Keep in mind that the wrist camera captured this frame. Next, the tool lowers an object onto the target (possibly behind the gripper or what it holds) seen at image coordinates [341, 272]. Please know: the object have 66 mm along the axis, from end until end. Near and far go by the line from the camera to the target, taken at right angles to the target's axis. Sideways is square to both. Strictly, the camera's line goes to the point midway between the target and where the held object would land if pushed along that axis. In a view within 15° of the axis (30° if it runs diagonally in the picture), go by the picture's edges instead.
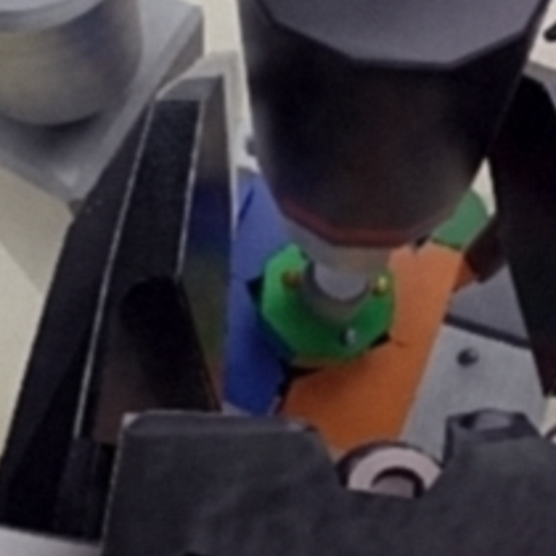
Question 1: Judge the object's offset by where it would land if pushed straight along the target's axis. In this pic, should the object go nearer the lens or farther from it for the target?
Nearer
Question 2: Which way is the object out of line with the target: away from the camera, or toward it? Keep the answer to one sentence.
It is out of line away from the camera.
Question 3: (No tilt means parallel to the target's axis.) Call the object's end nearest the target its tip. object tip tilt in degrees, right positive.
7
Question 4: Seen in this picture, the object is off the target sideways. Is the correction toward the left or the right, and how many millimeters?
Toward the right, 3.4 mm
